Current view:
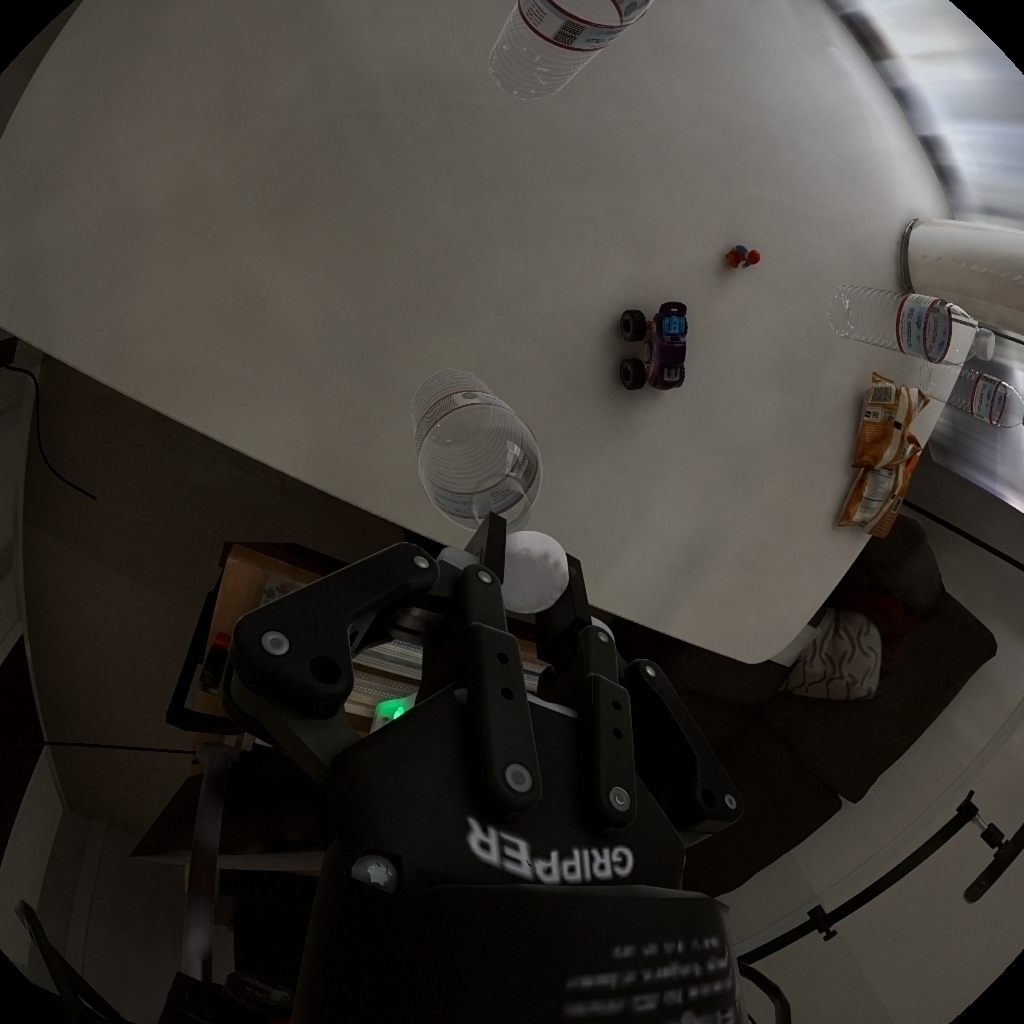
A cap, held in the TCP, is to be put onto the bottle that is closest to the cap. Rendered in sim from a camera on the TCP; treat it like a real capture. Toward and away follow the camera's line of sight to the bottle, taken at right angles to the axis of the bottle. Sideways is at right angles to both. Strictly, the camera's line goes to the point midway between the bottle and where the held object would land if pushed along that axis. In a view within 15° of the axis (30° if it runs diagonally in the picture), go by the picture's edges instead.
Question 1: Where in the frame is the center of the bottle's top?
(504, 514)

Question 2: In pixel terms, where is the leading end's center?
(527, 564)

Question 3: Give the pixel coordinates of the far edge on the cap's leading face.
(540, 594)

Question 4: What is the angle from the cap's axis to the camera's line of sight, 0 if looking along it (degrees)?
34

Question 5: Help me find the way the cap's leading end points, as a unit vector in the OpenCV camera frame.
[0.01, -0.46, 0.89]

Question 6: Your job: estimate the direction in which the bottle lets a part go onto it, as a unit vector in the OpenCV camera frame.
[-0.24, -0.45, 0.86]

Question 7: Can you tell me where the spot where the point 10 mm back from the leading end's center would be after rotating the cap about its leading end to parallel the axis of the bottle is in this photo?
(535, 580)

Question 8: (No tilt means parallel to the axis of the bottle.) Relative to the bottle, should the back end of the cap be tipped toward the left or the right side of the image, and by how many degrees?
Toward the right side, 14 degrees

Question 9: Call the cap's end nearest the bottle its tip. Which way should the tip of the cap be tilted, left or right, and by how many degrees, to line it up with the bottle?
Left, 14 degrees

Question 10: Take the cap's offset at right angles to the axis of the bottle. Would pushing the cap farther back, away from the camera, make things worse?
Yes

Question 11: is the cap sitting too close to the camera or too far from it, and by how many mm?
too far from the camera, 4 mm
